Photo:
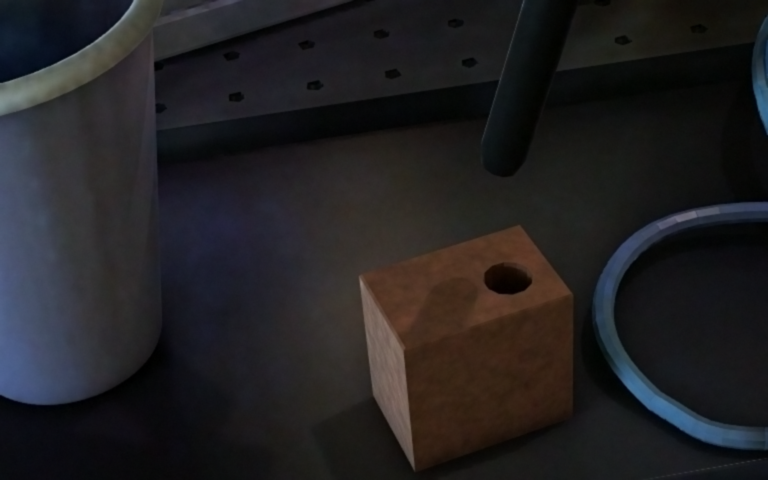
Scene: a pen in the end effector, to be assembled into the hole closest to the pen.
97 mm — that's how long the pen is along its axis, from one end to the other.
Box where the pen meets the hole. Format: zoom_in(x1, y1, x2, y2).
zoom_in(290, 0, 680, 390)
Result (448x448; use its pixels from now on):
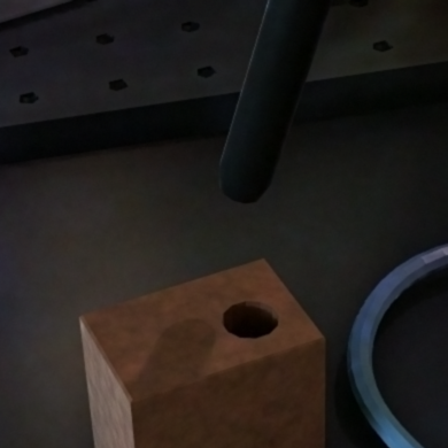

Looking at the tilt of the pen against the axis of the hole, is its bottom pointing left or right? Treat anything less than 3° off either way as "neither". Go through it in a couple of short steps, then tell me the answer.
Bottom at (241, 187)
30 mm back along its center line: (279, 68)
If it were straight, that would be at (236, 56)
The difference has a component of 41.7 px right
At about 5.47 px/mm, that's 41.7 / 5.47 = 7.6 mm
Its upper end leans asin(7.6 / 30) = 15° that way, so its bottom points left
So: left

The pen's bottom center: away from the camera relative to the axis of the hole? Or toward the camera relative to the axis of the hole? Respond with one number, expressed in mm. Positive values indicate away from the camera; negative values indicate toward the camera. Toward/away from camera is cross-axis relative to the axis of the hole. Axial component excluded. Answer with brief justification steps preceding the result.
Bottom at (241, 187), hole at (250, 319)
Gap along the axis ≈ 30.2 mm
Pushed straight in, it lands at (245, 305)
Its miss has a component of 14.5 px away from the camera
Scale that way ≈ 3.17 px/mm
Offset = 14.5 / 3.17 = 4.6 mm
So: 4.6

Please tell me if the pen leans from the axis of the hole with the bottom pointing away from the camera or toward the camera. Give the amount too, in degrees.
away, 5°

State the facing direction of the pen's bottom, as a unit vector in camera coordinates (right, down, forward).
[-0.17, 0.69, 0.70]

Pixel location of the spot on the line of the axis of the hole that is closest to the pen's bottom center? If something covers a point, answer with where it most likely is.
(246, 201)
